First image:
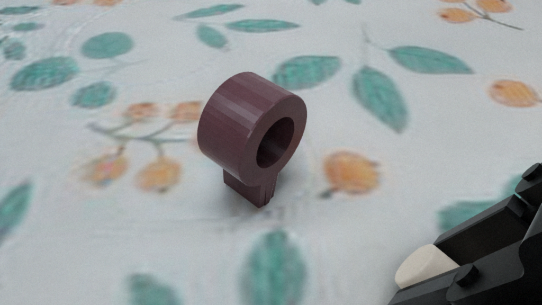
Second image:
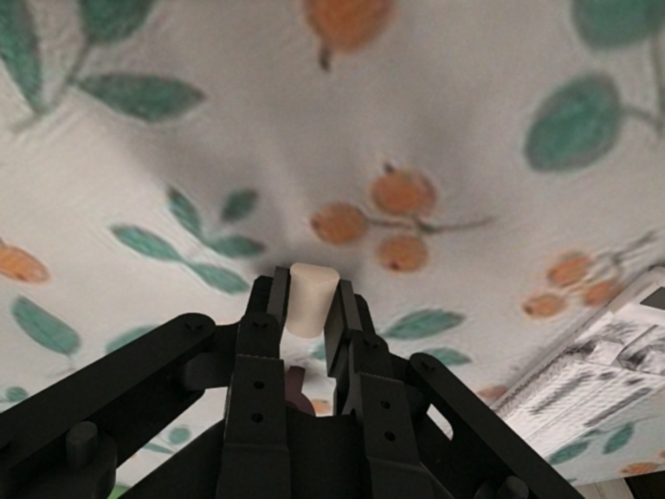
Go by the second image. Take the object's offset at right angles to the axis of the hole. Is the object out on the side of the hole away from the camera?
Yes
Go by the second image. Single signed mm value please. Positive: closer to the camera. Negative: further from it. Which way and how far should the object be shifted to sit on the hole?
14
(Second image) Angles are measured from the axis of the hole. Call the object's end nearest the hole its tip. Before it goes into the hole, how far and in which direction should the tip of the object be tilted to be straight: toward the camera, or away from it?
22° away from the camera
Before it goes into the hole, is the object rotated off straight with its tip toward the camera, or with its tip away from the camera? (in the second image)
It's rotated with its tip toward the camera.
